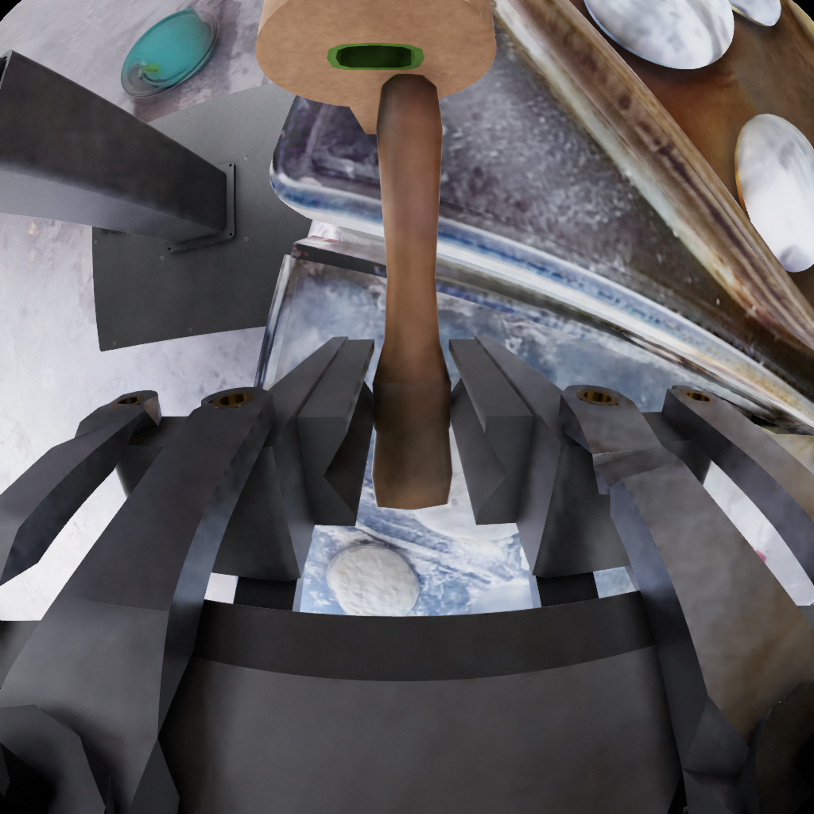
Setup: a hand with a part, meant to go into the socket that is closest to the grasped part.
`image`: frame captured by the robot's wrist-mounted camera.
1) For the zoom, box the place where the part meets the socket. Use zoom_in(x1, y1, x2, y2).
zoom_in(230, 0, 580, 350)
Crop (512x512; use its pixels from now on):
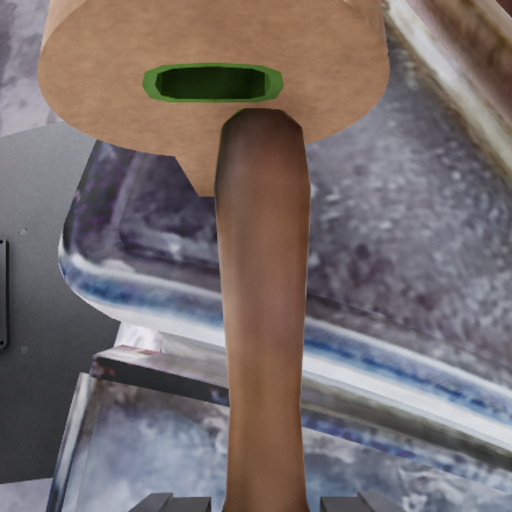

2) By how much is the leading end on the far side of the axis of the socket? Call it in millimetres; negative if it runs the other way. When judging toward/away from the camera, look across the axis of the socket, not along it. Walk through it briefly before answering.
Leading end at (261, 111), socket at (213, 83)
Gap along the axis ≈ 9.5 mm
Pushed straight in, it lands at (261, 80)
Its miss has a component of 2.8 px towards the camera
Scale that way ≈ 2.39 px/mm
Offset = 2.8 / 2.39 = 1.2 mm
Answer: -1.2

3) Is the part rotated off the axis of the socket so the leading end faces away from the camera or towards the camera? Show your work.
Leading end at (261, 111)
50 mm back along its center line: (264, 309)
If it were straight, that would be at (264, 315)
The difference has a component of 5.4 px towards the camera
At about 1.2 px/mm, that's 5.4 / 1.2 = 4.5 mm
Its rear end leans asin(4.5 / 50) = 5° that way, so its leading end points away from the camera
Answer: Away

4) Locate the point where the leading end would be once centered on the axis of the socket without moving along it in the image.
(212, 114)
